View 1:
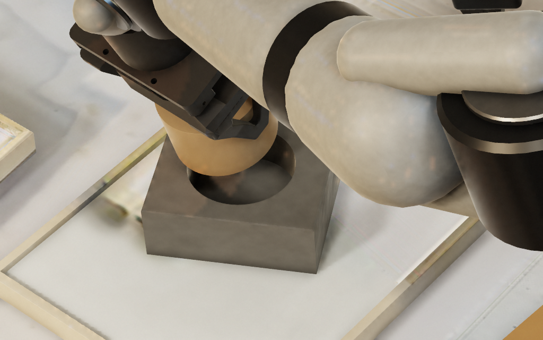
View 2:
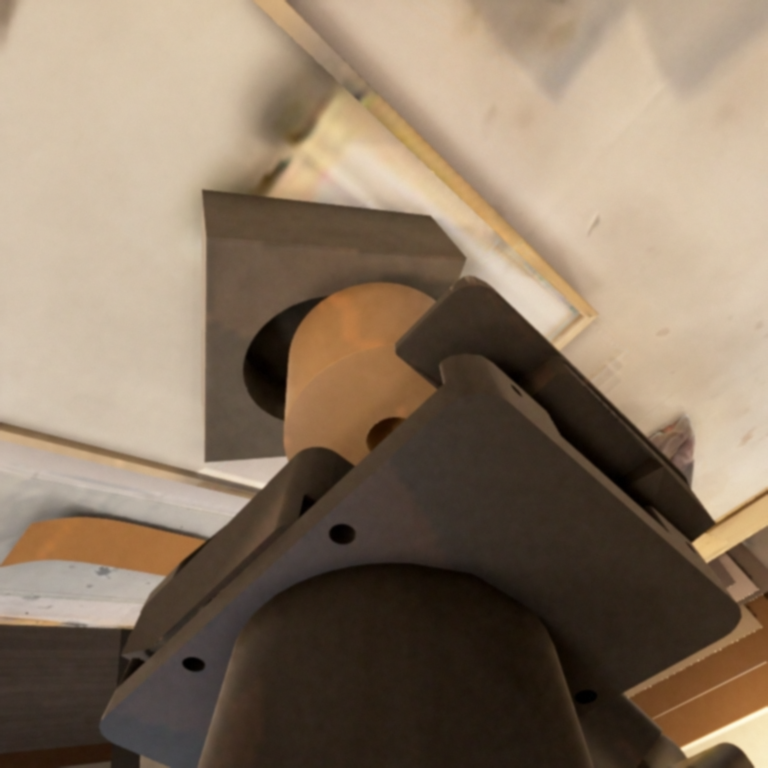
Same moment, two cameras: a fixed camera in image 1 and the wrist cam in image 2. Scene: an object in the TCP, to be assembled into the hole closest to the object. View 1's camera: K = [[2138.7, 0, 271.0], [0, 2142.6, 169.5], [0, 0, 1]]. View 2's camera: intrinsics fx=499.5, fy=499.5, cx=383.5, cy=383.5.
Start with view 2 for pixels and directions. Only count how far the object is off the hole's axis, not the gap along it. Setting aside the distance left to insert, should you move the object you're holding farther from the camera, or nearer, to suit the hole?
Farther
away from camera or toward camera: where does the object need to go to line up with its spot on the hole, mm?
away from camera, 4 mm
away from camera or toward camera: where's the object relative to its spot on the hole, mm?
toward camera, 4 mm
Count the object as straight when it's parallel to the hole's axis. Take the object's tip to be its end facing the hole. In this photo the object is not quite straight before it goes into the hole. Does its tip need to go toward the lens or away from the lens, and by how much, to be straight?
Toward the lens, 12°
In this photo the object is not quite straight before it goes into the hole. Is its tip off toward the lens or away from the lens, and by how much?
Away from the lens, 12°
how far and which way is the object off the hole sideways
19 mm right
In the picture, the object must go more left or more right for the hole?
More left
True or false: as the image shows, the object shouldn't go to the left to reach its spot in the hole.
False
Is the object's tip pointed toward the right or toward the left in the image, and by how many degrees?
Toward the right, 7°
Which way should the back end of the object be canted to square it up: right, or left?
It should be canted right.
